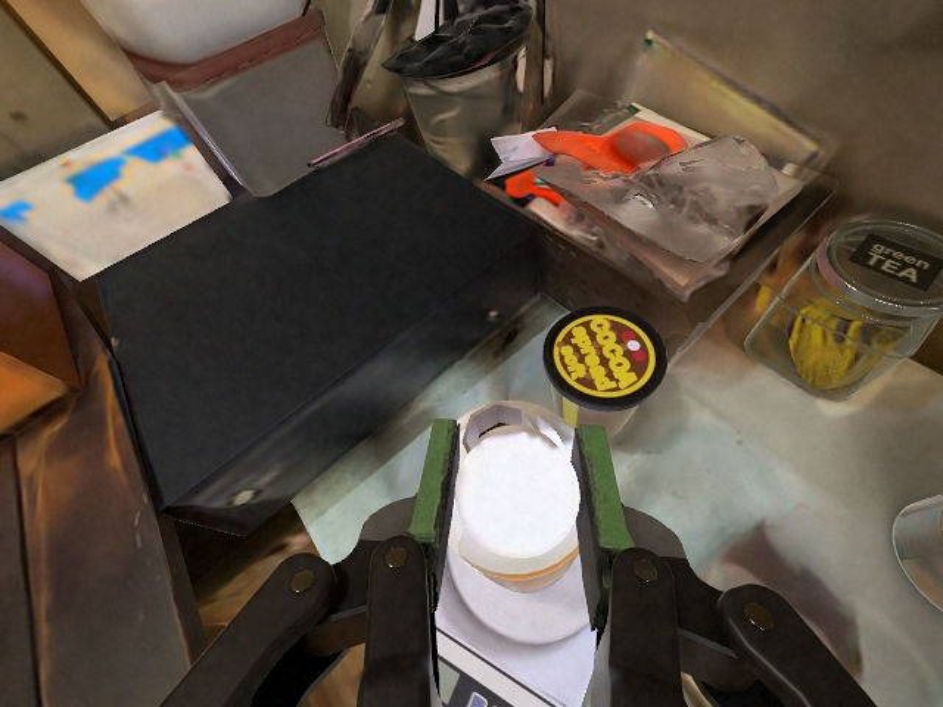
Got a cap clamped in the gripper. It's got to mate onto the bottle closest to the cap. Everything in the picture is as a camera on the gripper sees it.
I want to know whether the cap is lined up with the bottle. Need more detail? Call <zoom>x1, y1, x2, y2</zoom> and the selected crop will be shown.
<zoom>350, 280, 720, 650</zoom>
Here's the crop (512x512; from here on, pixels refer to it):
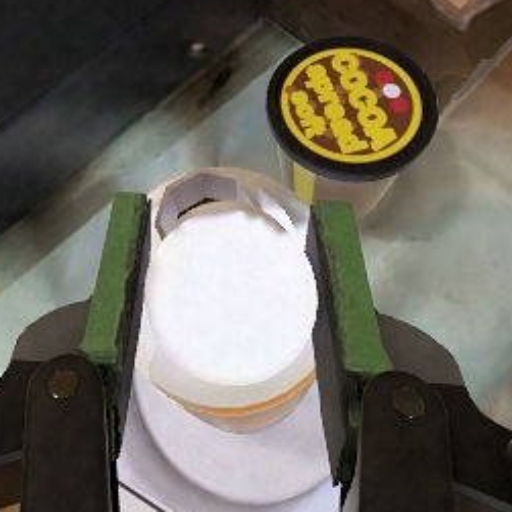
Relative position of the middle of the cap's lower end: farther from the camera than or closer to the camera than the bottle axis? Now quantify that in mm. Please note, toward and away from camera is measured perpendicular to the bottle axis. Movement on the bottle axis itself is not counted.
Closer, 18 mm
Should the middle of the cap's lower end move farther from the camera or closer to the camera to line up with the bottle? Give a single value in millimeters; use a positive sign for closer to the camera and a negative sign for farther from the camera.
-18
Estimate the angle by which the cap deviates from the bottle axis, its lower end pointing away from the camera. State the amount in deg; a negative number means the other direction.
+28
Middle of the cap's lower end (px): (227, 274)
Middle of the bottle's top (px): (207, 215)
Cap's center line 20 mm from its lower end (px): (229, 298)
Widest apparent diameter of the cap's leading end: 152 px
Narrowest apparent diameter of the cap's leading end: 145 px
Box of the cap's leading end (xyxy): [154, 200, 302, 350]
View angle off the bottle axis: 22°
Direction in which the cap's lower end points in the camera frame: [0.09, 0.08, 0.99]
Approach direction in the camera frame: [0.14, 0.53, 0.83]
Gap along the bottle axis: 8 mm
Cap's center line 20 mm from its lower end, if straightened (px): (222, 246)
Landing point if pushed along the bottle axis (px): (229, 284)
